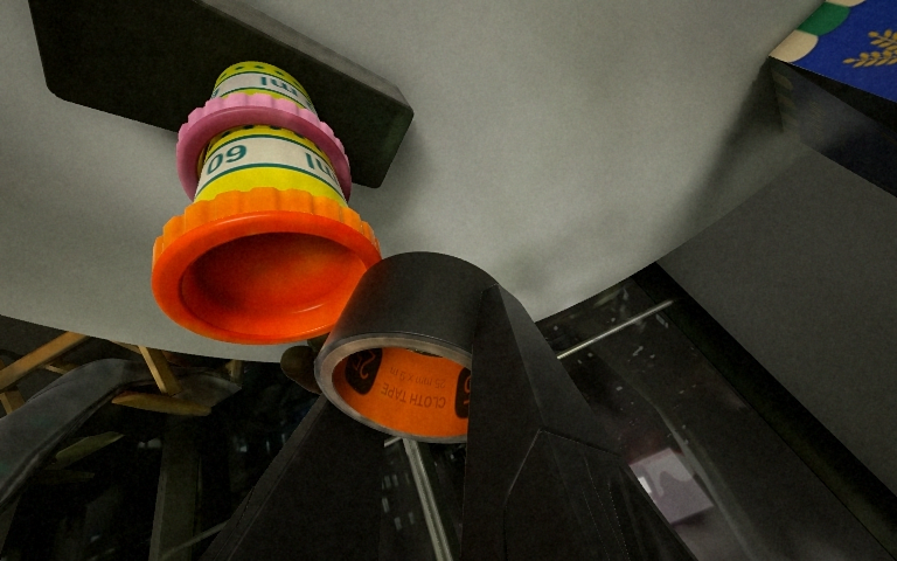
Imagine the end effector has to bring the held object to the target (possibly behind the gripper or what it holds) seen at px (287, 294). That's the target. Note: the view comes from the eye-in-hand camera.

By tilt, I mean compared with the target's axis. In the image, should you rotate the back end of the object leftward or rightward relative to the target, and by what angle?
Rightward, 30°

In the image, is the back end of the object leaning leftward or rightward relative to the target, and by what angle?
Leftward, 30°

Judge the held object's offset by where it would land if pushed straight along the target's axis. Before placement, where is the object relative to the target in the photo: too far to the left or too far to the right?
It's too far to the right.

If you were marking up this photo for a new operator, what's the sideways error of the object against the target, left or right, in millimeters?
Right, 34.6 mm

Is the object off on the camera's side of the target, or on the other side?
the other side

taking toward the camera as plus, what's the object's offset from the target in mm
-10.3 mm

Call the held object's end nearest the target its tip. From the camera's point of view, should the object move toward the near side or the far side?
Toward the near side.

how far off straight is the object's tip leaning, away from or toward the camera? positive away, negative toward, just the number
+13°
